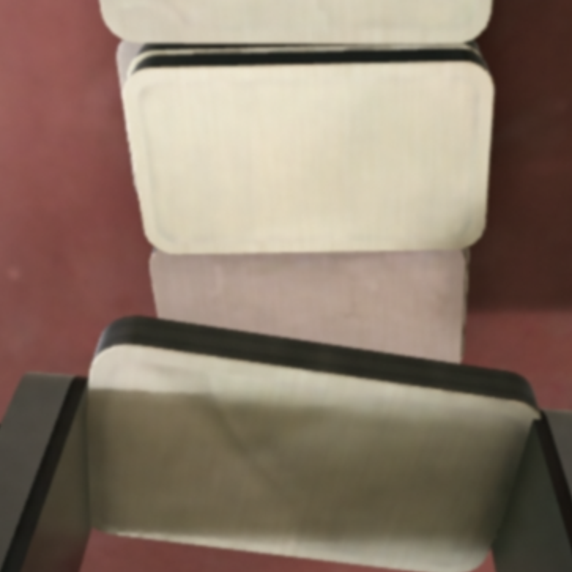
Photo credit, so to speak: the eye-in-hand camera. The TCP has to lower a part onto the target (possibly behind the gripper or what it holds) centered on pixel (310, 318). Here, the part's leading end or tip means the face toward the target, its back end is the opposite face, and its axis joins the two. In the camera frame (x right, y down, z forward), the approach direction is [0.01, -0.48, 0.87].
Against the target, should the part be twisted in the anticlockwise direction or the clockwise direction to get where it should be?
anticlockwise
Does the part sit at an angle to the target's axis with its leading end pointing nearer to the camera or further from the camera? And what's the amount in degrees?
0°
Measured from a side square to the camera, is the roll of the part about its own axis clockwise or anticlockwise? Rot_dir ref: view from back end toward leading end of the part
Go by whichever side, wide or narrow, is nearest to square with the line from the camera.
clockwise
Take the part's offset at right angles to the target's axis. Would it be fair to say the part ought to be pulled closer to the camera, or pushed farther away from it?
pushed
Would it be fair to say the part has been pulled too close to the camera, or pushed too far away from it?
pulled
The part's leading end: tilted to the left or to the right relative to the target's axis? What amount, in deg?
1° left
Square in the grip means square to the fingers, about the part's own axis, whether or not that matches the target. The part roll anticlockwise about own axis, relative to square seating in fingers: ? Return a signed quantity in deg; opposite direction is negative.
-6
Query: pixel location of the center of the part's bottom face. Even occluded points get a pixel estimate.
(305, 438)
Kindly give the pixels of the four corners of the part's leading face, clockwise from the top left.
(103, 308), (544, 375), (471, 544), (85, 495)
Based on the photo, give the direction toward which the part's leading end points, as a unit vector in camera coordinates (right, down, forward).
[-0.01, -0.49, 0.87]
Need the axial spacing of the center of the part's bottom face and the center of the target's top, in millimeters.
35.2
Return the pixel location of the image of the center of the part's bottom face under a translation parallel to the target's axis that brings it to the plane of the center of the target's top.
(315, 258)
